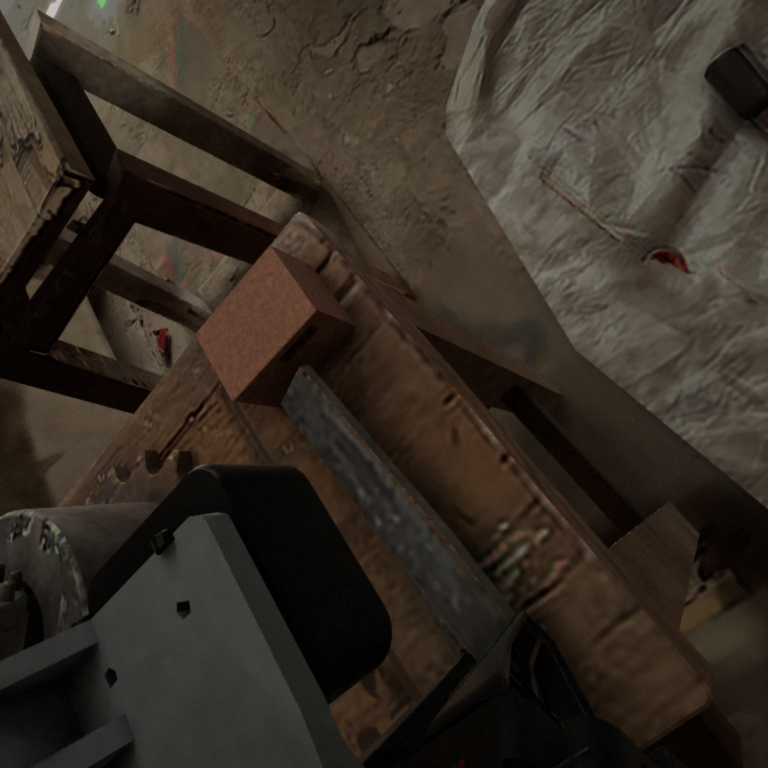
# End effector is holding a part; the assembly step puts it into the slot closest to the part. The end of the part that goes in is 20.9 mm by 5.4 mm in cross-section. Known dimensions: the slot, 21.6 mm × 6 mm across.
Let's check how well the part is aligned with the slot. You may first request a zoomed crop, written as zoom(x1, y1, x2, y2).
zoom(190, 320, 450, 580)
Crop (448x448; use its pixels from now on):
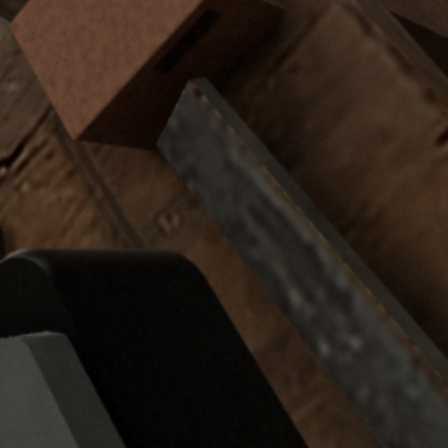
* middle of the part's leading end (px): (179, 108)
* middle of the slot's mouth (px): (187, 42)
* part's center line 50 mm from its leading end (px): (307, 270)
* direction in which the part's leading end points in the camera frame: [-0.61, -0.69, 0.38]
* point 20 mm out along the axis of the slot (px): (227, 102)
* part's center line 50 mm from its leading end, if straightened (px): (288, 282)
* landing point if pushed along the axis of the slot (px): (151, 63)

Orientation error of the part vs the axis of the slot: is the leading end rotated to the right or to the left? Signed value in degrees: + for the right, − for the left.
-5

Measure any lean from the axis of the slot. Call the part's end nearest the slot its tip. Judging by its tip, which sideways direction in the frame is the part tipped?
Left

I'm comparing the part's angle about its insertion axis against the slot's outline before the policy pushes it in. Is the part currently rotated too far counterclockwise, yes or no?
Yes.

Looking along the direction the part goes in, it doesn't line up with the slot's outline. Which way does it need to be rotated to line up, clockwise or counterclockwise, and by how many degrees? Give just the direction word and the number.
clockwise 14

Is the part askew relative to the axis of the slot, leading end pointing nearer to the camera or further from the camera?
nearer

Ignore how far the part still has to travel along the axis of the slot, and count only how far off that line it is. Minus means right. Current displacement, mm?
10 mm

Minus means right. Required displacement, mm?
-10 mm
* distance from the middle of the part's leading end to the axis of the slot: 10 mm
